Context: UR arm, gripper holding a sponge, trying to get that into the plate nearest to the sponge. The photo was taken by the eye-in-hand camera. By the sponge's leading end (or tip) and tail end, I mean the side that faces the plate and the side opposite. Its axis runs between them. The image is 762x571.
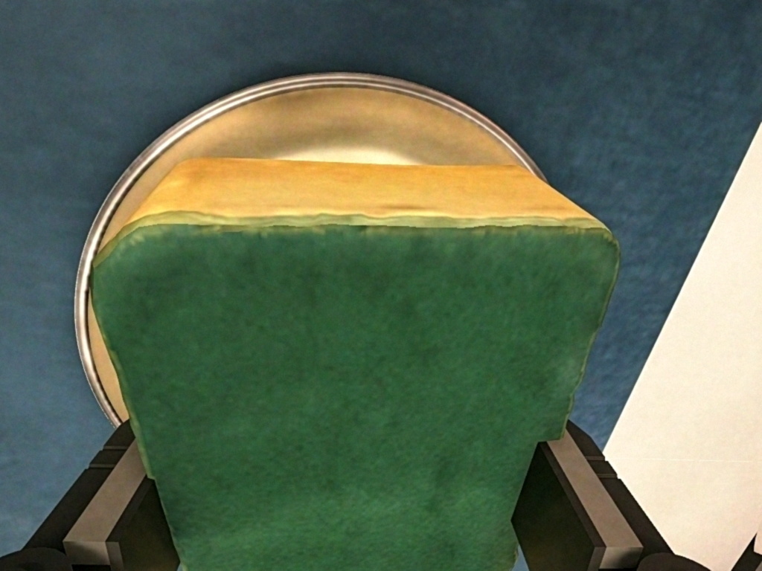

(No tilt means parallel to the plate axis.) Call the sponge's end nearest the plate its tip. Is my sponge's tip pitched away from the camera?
No.
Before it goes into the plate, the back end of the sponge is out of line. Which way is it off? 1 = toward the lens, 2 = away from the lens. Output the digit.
2
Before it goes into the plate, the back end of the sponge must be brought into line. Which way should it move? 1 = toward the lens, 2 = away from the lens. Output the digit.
1
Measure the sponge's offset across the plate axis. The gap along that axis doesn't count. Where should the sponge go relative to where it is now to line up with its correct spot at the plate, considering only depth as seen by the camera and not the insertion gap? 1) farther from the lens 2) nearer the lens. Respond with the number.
1
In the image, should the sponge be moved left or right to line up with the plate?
Right
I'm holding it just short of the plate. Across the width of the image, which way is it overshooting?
To the left.
